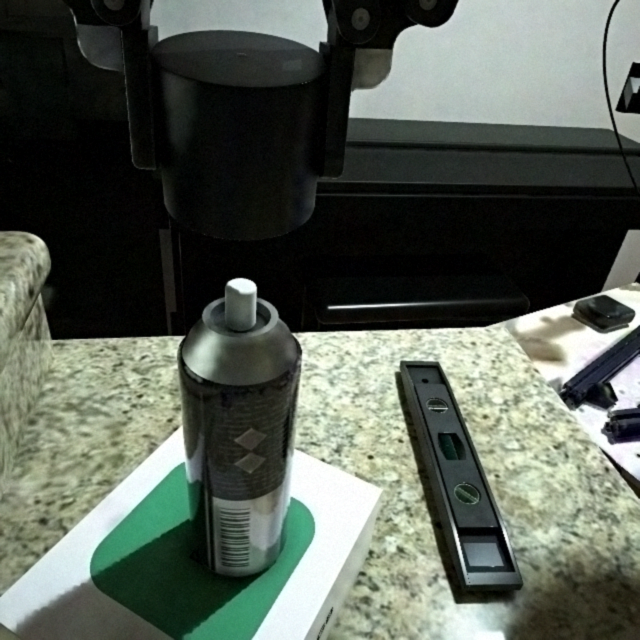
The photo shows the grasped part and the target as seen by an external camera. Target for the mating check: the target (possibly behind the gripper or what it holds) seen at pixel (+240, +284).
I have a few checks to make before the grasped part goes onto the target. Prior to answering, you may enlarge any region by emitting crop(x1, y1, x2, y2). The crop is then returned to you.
crop(80, 80, 380, 380)
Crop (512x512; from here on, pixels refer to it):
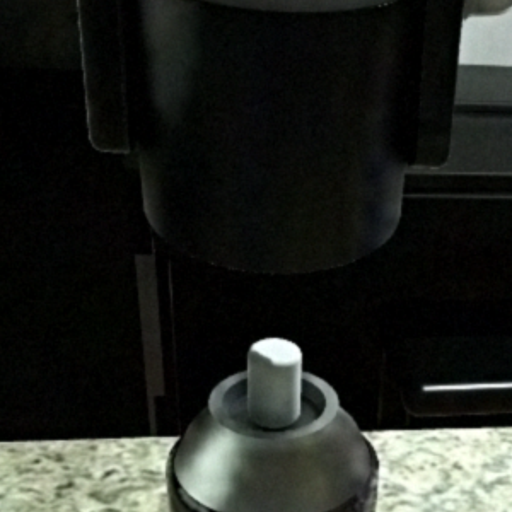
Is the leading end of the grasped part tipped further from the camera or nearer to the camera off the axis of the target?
Further
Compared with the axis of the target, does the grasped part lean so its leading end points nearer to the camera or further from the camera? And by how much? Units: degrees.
Further, 8°
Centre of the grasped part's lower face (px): (274, 202)
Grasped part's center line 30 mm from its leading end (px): (274, 56)
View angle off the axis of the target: 59°
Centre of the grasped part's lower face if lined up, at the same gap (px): (274, 203)
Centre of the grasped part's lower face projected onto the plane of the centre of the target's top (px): (274, 348)
